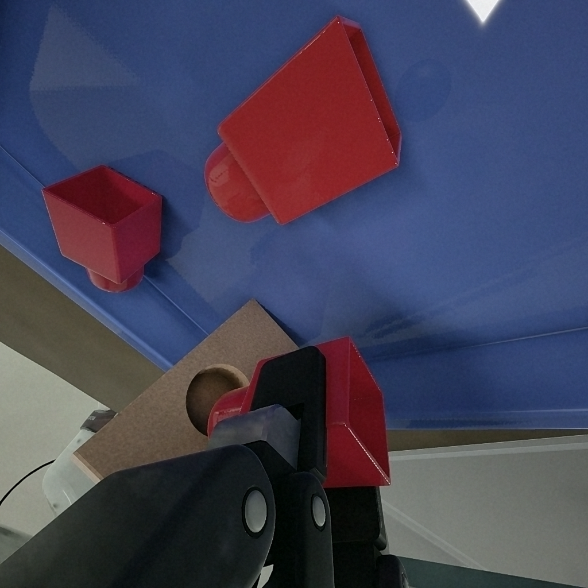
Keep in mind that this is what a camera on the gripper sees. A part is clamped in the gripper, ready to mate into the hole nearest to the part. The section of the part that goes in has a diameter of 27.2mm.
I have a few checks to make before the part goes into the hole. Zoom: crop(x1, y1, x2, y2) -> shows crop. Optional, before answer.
crop(130, 298, 420, 588)
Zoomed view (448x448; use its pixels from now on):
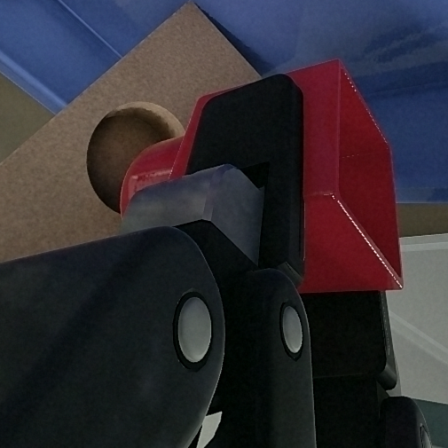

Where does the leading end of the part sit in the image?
(151, 200)

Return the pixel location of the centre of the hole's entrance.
(142, 155)

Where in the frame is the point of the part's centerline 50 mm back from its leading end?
(336, 170)

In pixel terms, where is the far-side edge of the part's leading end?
(179, 183)

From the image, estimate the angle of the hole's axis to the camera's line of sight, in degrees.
25°

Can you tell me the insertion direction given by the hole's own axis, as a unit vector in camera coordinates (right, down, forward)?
[-0.58, 0.46, 0.67]

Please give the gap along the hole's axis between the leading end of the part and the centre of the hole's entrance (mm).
12.0 mm

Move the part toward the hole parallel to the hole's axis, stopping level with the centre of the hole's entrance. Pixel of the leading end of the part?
(132, 206)

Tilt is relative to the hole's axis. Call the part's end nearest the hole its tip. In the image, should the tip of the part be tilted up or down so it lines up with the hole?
down

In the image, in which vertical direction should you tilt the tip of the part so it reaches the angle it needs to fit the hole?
Down

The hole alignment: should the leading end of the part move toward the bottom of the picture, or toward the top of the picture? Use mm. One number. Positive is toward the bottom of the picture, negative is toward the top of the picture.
-11.5

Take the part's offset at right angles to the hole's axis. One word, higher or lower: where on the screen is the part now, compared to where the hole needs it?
lower

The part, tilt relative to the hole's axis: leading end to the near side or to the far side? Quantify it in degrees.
near side, 22°

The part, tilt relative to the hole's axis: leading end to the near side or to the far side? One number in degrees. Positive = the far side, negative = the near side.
-22

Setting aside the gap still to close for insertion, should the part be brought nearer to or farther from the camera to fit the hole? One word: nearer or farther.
farther

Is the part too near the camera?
Yes
